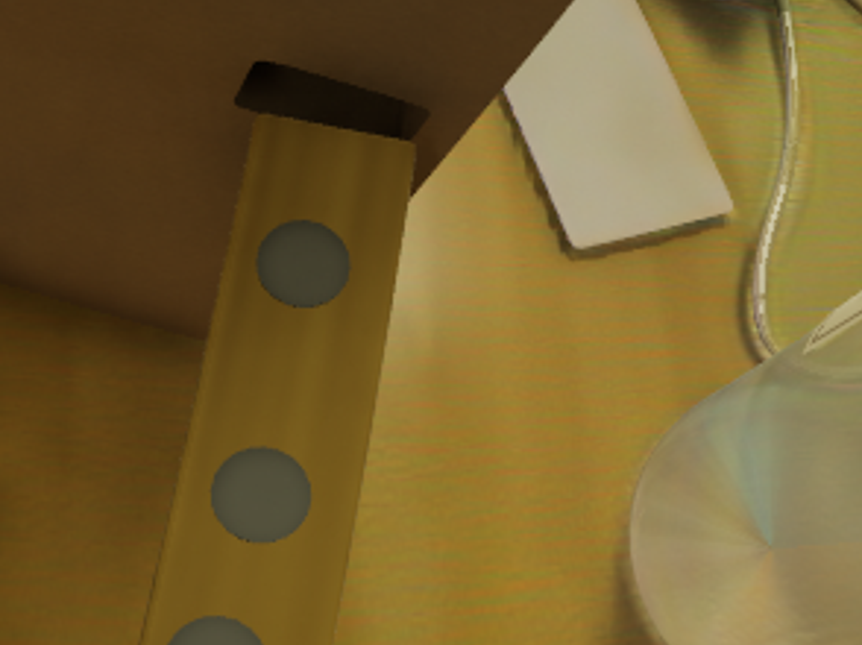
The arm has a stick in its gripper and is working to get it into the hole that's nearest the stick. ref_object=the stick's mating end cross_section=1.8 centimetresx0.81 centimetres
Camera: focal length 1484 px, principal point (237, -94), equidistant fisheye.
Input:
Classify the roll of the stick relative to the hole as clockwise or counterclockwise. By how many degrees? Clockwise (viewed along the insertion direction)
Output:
Counterclockwise, 12°
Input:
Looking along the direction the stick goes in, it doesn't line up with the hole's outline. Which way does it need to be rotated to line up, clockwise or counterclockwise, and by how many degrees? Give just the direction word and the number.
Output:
clockwise 12
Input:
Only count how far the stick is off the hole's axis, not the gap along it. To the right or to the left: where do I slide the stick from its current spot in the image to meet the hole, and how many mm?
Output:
To the left, 0.8 mm
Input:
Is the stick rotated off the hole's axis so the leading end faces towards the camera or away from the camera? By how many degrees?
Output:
Towards, 4°
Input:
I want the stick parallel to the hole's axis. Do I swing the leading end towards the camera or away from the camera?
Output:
Away
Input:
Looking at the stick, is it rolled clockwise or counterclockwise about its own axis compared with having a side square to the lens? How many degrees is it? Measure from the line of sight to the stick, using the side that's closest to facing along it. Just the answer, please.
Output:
Clockwise, 2°
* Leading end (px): (333, 140)
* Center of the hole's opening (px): (331, 107)
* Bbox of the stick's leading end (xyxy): [252, 108, 418, 170]
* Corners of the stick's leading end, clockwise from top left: (256, 108), (418, 139), (407, 170), (252, 140)
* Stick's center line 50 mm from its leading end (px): (247, 581)
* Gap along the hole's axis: 5.2 mm
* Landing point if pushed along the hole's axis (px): (340, 101)
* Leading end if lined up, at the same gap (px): (325, 145)
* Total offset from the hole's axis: 1.7 mm
